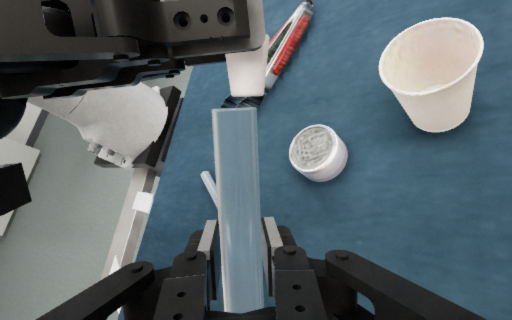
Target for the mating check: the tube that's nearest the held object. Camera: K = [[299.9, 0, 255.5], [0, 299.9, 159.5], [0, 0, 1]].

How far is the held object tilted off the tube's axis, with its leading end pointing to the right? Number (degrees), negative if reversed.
-1.1
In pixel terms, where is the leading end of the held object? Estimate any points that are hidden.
(247, 96)
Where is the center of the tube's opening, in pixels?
(234, 108)
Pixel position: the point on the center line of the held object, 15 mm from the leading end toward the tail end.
(246, 62)
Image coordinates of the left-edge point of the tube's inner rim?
(213, 108)
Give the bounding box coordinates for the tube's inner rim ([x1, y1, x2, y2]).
[214, 107, 253, 108]
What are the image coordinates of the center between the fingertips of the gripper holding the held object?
(243, 29)
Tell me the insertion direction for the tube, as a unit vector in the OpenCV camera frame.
[0.04, 0.98, 0.17]
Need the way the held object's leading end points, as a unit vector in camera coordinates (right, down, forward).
[0.02, 0.98, 0.20]
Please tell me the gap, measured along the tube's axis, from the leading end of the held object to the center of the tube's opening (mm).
5 mm
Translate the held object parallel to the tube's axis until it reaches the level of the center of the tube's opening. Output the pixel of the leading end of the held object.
(248, 107)
